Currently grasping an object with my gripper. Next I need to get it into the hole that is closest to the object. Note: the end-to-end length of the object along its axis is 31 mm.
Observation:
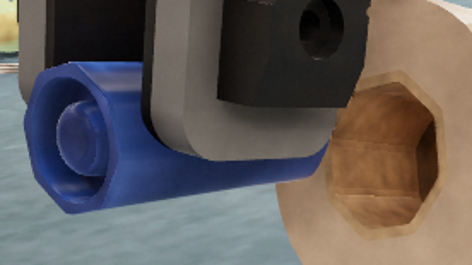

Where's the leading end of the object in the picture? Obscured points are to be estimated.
x=287, y=123

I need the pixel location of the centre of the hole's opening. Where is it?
x=382, y=156

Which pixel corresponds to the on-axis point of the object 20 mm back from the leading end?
x=157, y=133

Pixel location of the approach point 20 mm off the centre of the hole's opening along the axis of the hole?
x=271, y=146

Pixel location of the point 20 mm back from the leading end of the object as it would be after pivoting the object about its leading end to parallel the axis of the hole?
x=152, y=107

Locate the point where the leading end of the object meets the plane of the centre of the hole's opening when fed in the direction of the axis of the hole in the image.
x=369, y=133

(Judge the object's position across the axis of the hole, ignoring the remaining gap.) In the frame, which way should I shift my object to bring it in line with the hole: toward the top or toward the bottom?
bottom

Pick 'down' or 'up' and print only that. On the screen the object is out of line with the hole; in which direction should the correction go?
down

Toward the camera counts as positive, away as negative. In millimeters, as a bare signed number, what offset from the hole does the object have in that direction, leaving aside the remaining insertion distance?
-2.9

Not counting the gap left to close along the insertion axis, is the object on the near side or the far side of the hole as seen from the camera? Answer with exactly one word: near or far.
far

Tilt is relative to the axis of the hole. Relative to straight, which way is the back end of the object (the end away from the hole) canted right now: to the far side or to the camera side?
Camera side

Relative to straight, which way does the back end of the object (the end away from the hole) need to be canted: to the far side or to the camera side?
Far side

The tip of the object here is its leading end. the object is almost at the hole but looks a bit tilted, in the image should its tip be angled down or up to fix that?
its tip should be angled down.

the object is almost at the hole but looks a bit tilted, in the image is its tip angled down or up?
its tip is angled up.
